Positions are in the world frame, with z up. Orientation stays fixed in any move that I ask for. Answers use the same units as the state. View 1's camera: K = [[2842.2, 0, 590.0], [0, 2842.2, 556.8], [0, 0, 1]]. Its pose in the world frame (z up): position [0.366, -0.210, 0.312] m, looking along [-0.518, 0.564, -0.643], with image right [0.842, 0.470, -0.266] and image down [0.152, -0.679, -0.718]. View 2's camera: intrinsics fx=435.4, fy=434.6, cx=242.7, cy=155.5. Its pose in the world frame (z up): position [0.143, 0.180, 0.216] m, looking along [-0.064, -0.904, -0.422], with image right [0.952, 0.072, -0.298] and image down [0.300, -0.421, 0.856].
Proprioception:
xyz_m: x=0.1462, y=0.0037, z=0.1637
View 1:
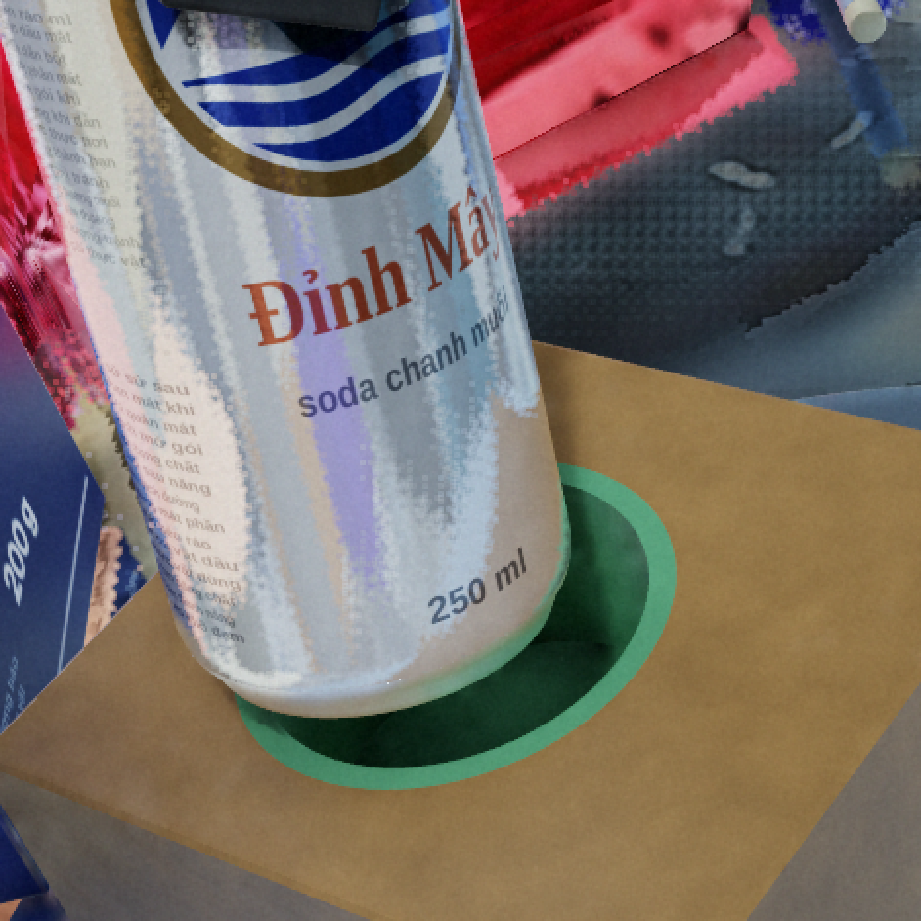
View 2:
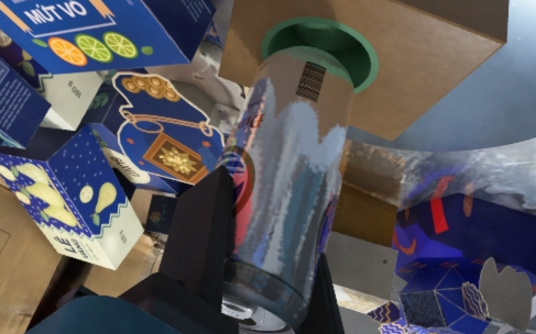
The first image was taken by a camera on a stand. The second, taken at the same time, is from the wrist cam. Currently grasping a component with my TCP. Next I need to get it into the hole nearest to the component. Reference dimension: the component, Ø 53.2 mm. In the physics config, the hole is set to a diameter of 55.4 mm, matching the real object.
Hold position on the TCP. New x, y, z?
x=0.1462, y=0.0037, z=0.1637

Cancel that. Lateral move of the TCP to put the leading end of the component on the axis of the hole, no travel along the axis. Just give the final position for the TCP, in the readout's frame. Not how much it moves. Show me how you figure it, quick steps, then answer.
Now at x=0.1462, y=0.0037, z=0.1637
Move by x=0.0026, y=0.0091, z=0.0000
x: 0.1462 + 0.0026 = 0.1488
y: 0.0037 + 0.0091 = 0.0128
z: 0.1637 + 0.0000 = 0.1637
Answer: x=0.1488, y=0.0128, z=0.1637
